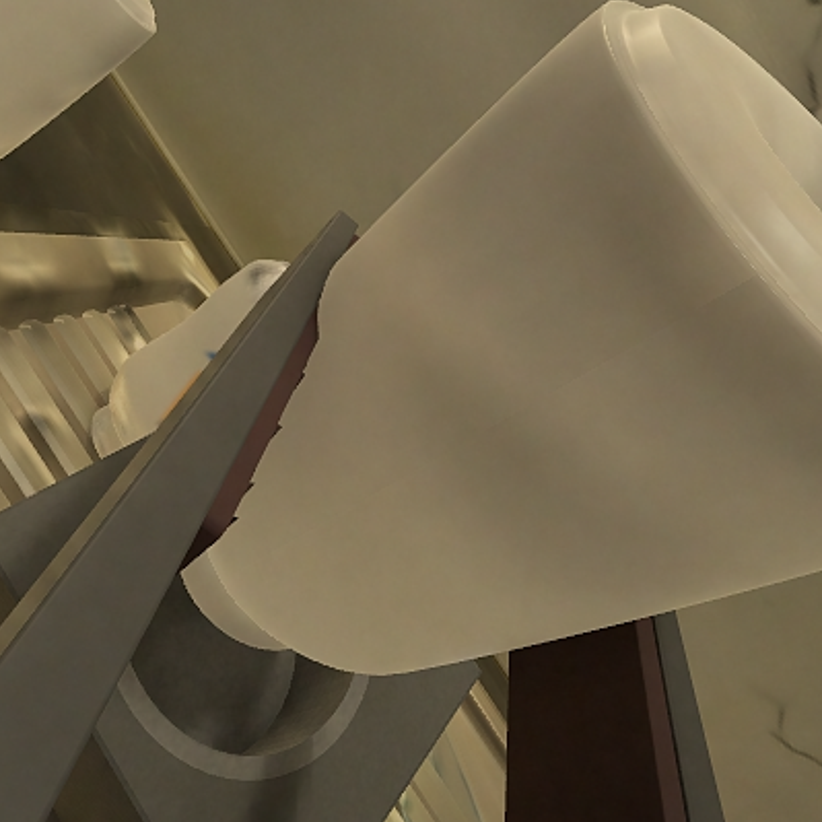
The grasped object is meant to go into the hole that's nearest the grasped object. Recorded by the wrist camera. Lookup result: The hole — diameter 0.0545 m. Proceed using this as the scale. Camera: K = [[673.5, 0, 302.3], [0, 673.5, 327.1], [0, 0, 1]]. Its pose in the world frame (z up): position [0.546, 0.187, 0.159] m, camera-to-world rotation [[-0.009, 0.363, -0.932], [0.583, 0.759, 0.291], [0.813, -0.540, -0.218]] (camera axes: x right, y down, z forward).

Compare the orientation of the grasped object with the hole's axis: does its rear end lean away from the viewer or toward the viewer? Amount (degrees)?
1° toward
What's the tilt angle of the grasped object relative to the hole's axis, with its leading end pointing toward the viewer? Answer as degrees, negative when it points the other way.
-1
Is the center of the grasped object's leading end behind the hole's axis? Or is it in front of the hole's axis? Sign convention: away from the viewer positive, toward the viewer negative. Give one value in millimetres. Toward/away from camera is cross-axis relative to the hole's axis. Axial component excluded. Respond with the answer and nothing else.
-2.8
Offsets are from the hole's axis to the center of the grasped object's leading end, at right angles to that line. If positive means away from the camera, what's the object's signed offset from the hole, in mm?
-2.8 mm
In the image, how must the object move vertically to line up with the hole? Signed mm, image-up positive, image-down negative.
-7.4 mm
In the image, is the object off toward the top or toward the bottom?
Top
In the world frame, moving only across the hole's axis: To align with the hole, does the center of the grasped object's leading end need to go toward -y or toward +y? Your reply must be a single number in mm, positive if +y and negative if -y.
+7.5
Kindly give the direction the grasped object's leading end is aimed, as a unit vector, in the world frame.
[-0.45, 0.28, -0.85]
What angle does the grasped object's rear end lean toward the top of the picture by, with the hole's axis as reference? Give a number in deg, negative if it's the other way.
-1
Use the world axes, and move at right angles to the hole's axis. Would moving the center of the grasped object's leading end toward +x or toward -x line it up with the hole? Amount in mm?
2.0 mm +x
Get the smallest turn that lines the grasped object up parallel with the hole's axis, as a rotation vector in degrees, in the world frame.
[1, -1, -1]
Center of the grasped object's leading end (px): (263, 543)
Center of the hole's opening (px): (251, 597)
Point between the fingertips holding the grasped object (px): (447, 385)
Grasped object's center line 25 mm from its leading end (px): (339, 497)
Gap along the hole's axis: 17.1 mm
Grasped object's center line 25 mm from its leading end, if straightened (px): (338, 493)
